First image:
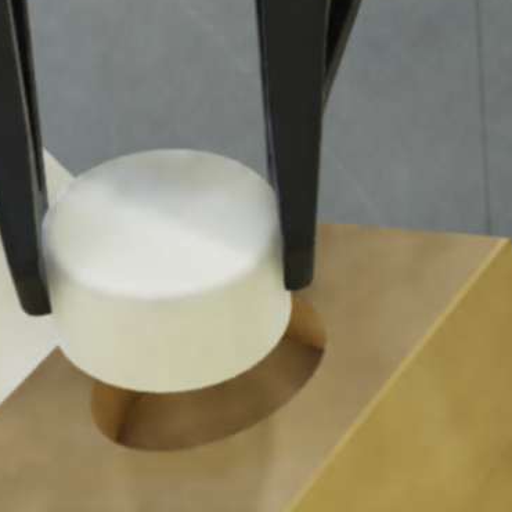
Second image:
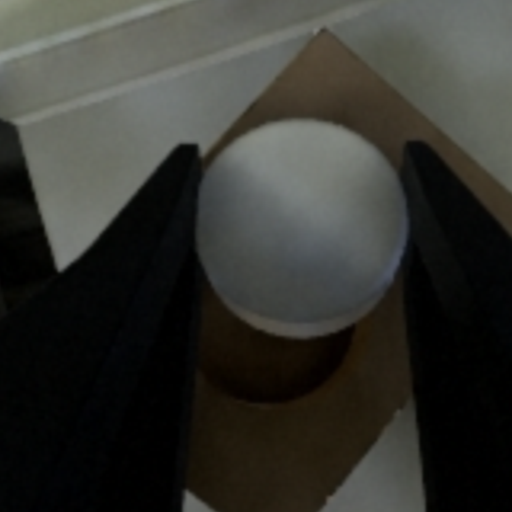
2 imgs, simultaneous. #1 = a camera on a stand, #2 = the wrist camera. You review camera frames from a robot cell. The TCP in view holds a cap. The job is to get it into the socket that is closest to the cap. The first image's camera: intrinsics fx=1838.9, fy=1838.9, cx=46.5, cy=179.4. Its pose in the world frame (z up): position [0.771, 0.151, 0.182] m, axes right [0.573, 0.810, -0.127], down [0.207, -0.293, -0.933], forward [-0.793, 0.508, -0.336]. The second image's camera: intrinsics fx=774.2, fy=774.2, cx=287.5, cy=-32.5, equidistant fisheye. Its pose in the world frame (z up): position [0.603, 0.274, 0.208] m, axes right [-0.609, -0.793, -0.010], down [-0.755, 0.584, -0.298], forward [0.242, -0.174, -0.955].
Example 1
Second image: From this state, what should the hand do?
Swing the cap's back end 15° right and 9° toward the bottom of the picture, pivoting on its leading end. Shift the cap 11 mm toward the bottom of the picture. Then guide it straight in.
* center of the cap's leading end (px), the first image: (170, 309)
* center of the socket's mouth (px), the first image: (206, 367)
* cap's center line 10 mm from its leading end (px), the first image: (164, 248)
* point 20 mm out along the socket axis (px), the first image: (154, 250)
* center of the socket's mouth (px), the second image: (279, 314)
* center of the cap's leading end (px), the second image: (300, 241)
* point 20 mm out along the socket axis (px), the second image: (311, 314)
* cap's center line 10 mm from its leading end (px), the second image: (300, 224)
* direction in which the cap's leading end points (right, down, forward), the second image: [0.02, 0.57, 0.82]
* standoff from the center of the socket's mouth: 18 mm
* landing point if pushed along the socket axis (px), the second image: (274, 250)
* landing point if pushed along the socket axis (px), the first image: (217, 414)
